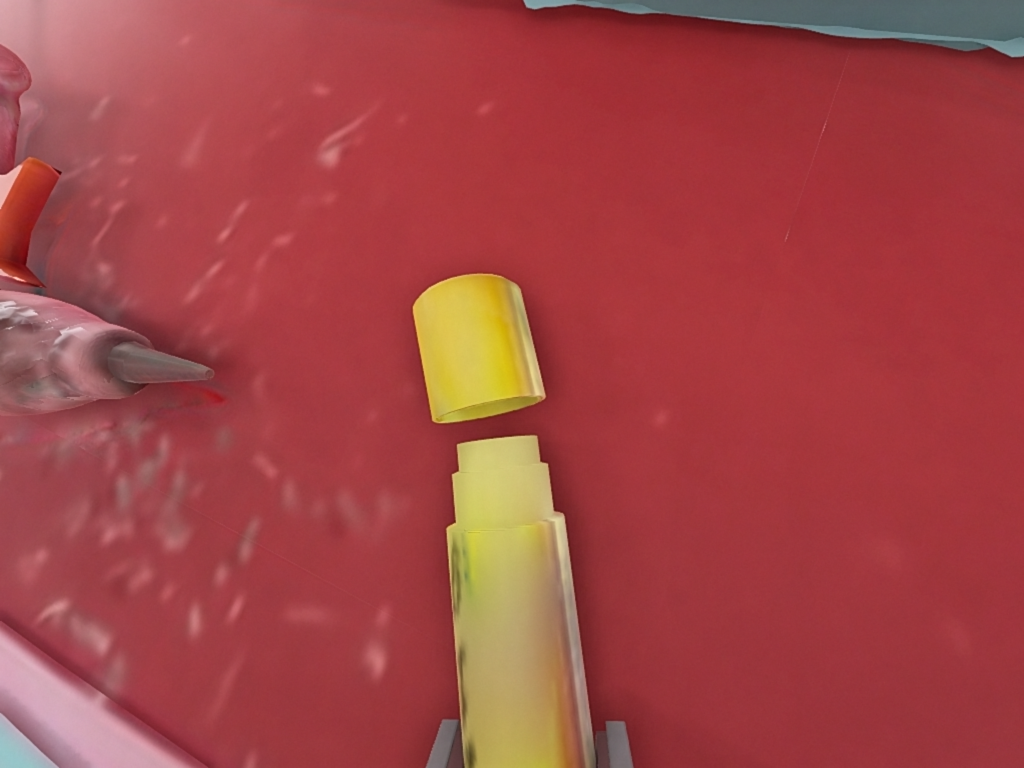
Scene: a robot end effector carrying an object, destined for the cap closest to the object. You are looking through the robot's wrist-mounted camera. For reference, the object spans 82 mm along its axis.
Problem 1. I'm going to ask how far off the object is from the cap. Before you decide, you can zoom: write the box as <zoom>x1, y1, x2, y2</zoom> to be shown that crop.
<zoom>190, 148, 810, 768</zoom>
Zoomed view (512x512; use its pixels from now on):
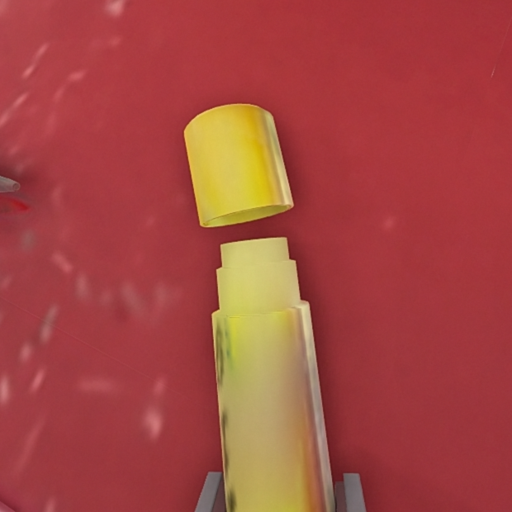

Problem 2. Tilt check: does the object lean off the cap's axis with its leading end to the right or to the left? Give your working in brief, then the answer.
Leading end at (253,241)
50 mm back along its center line: (276,459)
If it were straight, that would be at (298,454)
The difference has a component of 22.5 px to the left
At about 4.36 px/mm, that's 22.5 / 4.36 = 5.2 mm
Its rear end leans asin(5.2 / 50) = 6° that way, so its leading end points to the right
=> Right

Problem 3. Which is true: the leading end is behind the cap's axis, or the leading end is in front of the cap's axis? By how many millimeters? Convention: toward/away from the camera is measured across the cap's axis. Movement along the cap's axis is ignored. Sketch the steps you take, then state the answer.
Leading end at (253,241), cap at (247,216)
Gap along the axis ≈ 6.6 mm
Pushed straight in, it lands at (248,216)
Its miss has a component of 1.1 px away from the viewer
Scale that way ≈ 0.49 px/mm
Offset = 1.1 / 0.49 = 2.2 mm
=> Behind, 2.2 mm
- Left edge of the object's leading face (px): (220,245)
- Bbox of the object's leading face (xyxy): [220, 237, 286, 245]
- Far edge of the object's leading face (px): (254,243)
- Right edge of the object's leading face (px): (286,237)
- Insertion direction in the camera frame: [-0.21, -0.96, 0.18]
